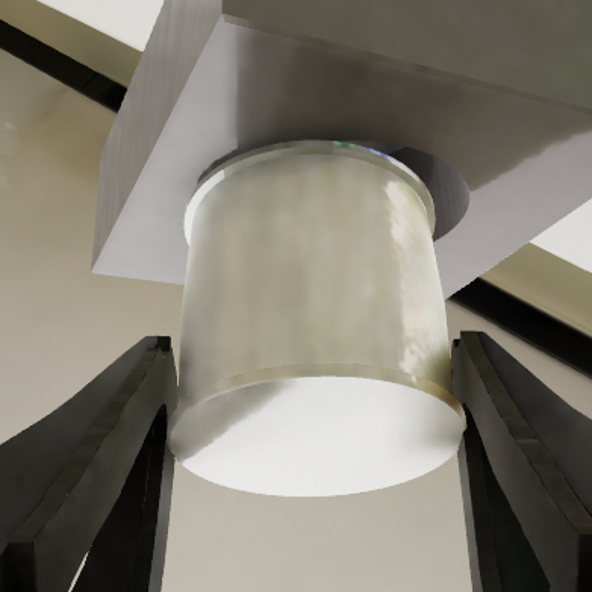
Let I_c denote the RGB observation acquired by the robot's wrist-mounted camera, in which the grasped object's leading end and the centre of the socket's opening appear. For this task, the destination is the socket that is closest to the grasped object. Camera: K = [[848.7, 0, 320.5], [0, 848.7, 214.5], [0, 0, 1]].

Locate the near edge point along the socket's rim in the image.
[337, 141]
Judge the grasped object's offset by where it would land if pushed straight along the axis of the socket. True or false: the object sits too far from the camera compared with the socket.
False
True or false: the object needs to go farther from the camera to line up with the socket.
True
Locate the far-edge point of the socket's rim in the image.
[340, 266]
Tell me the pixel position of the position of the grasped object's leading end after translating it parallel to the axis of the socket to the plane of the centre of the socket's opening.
[309, 203]
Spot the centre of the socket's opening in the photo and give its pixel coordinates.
[338, 212]
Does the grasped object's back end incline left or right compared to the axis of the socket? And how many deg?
left, 0.4°
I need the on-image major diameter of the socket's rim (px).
263 px
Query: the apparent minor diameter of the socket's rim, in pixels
124 px
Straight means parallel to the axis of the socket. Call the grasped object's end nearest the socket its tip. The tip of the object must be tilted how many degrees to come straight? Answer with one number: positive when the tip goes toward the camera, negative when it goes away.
+10.0°
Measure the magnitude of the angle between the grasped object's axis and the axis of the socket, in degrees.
10.0°
